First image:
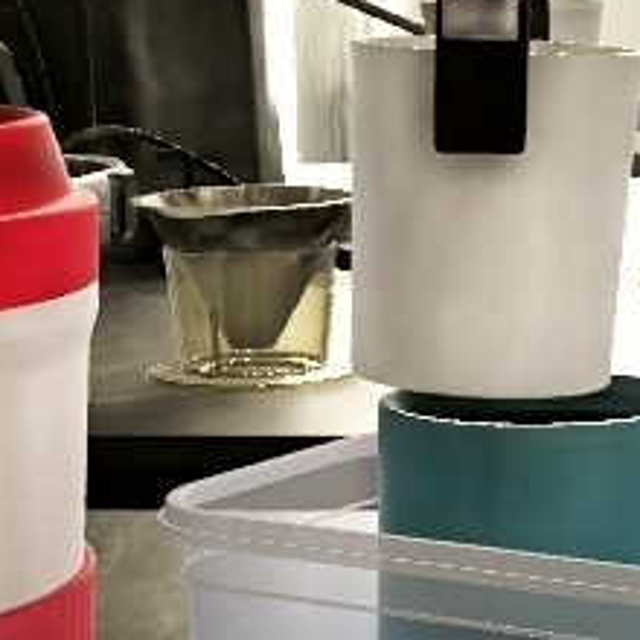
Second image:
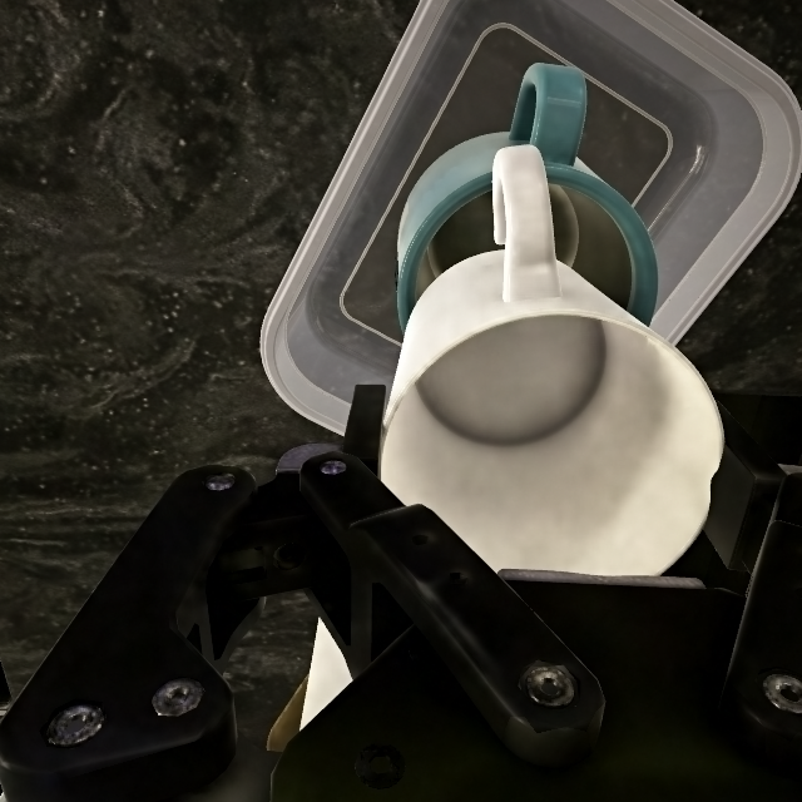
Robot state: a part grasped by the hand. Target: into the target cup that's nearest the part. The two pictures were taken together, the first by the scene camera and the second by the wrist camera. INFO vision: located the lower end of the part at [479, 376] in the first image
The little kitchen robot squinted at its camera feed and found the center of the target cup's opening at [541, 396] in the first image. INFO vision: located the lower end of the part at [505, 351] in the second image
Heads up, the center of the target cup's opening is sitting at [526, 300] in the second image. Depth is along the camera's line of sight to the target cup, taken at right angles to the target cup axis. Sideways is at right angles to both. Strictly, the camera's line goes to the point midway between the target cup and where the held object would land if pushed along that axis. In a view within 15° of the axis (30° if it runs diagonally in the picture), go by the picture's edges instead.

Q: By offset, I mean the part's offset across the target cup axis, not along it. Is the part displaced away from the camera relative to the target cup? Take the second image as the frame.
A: Yes

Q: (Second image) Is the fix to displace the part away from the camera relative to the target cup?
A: No

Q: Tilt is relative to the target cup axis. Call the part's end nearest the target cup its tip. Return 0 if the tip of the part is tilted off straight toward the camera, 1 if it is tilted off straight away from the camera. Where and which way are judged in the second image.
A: 1

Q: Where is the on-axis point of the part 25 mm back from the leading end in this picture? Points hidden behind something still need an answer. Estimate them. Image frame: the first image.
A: [484, 277]

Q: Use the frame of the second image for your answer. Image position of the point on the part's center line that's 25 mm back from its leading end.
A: [514, 379]

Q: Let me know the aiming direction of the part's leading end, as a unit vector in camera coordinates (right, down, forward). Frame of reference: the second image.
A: [0.03, -0.38, 0.92]

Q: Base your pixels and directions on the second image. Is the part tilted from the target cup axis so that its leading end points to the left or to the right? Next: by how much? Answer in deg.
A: 1° left

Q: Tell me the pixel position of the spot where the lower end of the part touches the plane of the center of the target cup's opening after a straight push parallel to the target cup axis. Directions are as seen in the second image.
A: [503, 346]

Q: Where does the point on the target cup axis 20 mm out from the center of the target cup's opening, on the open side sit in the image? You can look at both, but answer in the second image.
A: [536, 322]

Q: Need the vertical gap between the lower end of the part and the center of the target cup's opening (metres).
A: 0.004

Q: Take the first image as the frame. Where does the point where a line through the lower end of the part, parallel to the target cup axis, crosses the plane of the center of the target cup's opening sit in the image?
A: [479, 393]

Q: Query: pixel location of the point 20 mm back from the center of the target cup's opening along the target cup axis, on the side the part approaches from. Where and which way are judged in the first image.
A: [540, 317]

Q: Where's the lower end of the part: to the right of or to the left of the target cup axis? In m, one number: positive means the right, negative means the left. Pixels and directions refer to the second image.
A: -0.012
